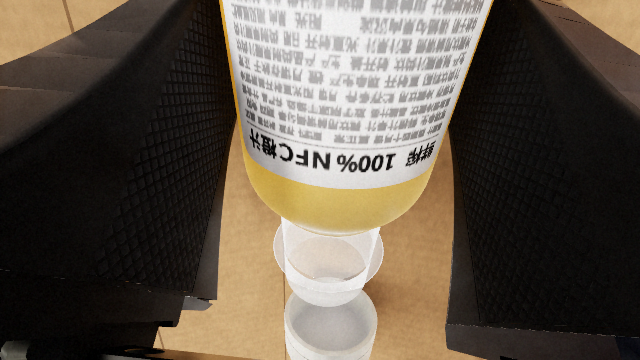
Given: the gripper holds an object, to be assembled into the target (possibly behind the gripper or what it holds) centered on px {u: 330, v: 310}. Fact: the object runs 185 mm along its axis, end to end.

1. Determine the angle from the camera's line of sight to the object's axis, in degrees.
35°
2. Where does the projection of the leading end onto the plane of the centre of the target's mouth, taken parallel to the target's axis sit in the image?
(323,298)
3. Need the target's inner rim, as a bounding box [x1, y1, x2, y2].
[289, 279, 372, 351]
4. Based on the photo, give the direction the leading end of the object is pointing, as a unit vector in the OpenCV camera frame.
[-0.04, 0.80, 0.60]
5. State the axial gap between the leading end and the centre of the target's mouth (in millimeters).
17.9 mm
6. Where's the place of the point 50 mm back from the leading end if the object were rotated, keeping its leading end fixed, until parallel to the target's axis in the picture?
(334,154)
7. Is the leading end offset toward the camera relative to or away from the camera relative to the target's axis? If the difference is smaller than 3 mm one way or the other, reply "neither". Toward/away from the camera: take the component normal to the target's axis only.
Away
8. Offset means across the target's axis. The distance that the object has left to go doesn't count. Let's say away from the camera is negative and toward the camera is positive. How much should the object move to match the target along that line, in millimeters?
+5.8 mm
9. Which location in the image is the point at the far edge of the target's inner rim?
(332,279)
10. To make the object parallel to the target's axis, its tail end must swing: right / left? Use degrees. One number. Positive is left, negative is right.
1
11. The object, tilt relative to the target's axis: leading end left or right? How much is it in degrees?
Left, 1°
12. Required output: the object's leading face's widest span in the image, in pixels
81 px
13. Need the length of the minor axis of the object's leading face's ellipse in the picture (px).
70 px
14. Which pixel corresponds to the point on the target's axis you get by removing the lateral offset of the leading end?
(333,278)
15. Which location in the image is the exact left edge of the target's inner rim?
(289,305)
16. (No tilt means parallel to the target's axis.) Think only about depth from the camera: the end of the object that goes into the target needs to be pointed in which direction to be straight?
Toward the camera
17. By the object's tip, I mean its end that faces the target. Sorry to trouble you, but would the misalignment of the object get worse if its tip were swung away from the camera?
Yes
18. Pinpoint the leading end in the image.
(326,267)
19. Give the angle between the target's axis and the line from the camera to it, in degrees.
41°
